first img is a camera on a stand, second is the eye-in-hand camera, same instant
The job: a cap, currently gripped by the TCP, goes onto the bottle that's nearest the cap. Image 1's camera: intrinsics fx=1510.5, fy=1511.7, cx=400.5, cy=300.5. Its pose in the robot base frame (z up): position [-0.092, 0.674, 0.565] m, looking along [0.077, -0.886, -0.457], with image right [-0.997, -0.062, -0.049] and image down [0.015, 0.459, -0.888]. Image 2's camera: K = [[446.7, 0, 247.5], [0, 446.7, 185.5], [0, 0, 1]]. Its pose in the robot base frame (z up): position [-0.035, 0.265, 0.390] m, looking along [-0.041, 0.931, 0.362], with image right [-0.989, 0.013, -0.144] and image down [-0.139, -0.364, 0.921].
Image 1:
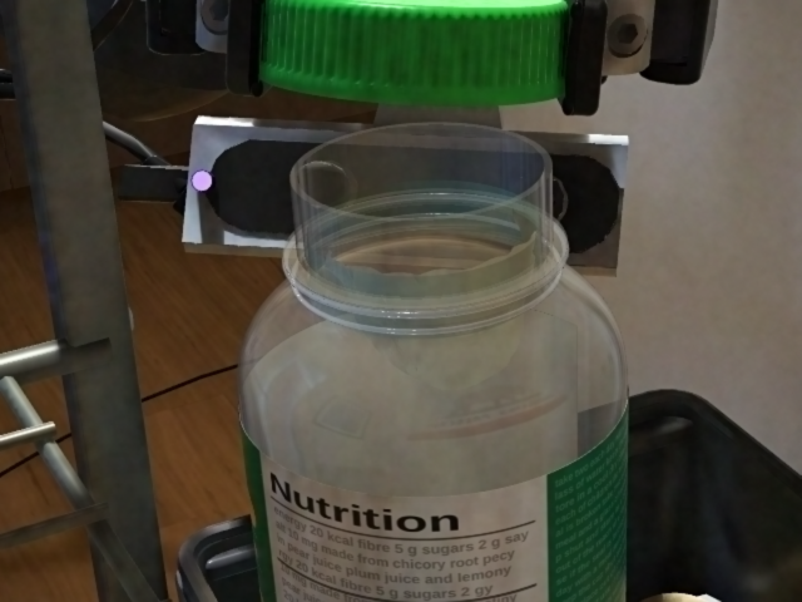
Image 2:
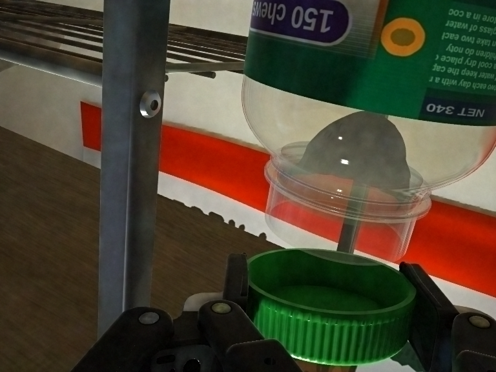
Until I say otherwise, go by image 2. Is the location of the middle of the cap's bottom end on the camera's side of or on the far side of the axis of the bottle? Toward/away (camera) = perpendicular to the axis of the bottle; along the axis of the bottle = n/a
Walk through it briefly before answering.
Leading end at [325, 275], bottle at [334, 227]
Gap along the axis ≈ 13.9 mm
Pushed straight on, it lands at [334, 239]
Its miss has a component of 11.6 px towards the camera
Scale that way ≈ 1.23 px/mm
Offset = 11.6 / 1.23 = 9.4 mm
Final answer: Camera's side
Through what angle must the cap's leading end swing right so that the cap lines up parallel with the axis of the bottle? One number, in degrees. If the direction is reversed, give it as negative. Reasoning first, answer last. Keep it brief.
Leading end at [325, 275]
10 mm back along its center line: [323, 302]
If it were straight, that would be at [320, 299]
The difference has a component of 3.9 px right
At about 2.92 px/mm, that's 3.9 / 2.92 = 1.3 mm
Its rear end leans asin(1.3 / 10) = 7° that way, so its leading end points left
Final answer: +7
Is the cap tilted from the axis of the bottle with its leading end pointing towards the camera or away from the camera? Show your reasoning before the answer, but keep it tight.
Leading end at [325, 275]
10 mm back along its center line: [323, 302]
If it were straight, that would be at [320, 299]
The difference has a component of 2.6 px towards the camera
At about 1.6 px/mm, that's 2.6 / 1.6 = 1.6 mm
Its rear end leans asin(1.6 / 10) = 9° that way, so its leading end points away from the camera
Final answer: Away
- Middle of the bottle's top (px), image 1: [420, 166]
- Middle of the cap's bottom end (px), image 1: [412, 81]
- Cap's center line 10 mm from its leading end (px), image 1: [414, 28]
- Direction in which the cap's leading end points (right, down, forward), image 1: [-0.05, 0.96, 0.28]
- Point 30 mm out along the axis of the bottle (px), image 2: [317, 298]
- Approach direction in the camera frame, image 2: [0.14, -0.92, -0.36]
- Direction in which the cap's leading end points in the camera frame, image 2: [0.06, -0.98, -0.18]
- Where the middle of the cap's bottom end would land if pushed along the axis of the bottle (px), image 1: [415, 148]
